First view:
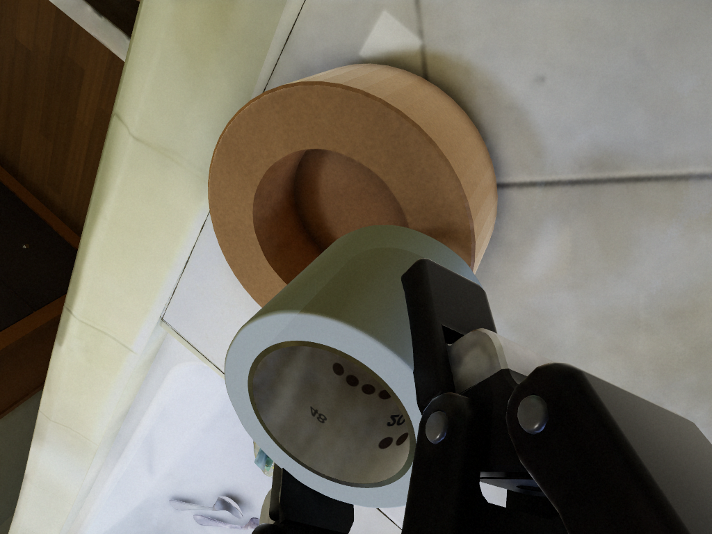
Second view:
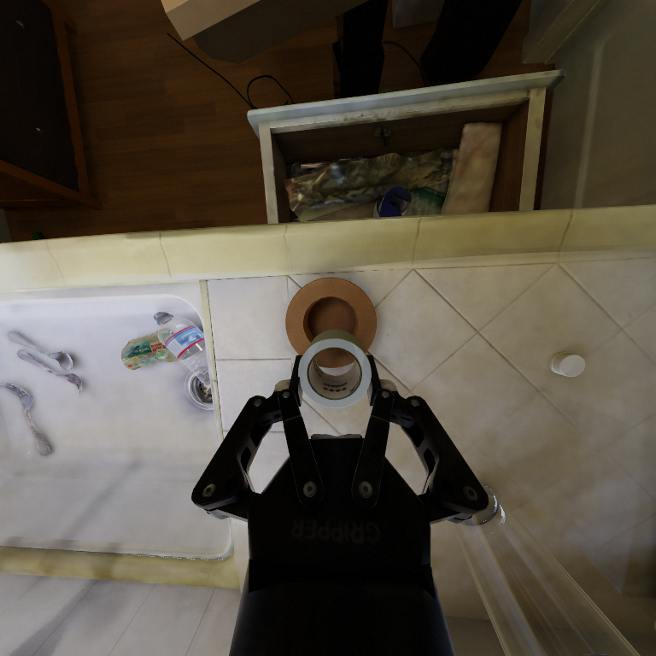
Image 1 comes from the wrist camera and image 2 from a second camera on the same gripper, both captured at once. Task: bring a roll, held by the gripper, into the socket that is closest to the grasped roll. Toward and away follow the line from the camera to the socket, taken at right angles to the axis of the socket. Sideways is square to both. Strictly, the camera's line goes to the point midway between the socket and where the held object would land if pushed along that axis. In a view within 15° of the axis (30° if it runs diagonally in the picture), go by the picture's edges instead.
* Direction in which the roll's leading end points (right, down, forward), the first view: [0.40, -0.45, 0.80]
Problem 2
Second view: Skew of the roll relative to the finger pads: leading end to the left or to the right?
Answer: Right
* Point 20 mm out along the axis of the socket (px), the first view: [297, 263]
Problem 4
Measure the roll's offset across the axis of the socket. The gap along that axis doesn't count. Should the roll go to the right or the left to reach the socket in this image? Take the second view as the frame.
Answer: The left
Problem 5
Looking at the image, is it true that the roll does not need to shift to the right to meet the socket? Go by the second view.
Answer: Yes
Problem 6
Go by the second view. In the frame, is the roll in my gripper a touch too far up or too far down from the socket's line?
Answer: down
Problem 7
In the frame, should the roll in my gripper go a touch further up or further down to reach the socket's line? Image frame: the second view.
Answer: up
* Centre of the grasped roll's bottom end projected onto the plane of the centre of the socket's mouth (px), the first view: [409, 291]
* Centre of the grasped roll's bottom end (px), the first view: [396, 310]
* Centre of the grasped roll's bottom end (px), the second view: [335, 356]
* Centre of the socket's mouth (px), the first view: [327, 236]
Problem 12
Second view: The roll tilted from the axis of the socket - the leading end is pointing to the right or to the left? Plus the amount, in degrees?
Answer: 0.7° left
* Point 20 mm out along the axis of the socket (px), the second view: [329, 326]
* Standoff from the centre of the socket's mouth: 12 mm
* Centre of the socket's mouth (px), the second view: [330, 324]
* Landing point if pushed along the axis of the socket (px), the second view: [335, 353]
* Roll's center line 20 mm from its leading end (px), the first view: [372, 348]
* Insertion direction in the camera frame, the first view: [0.40, -0.46, 0.79]
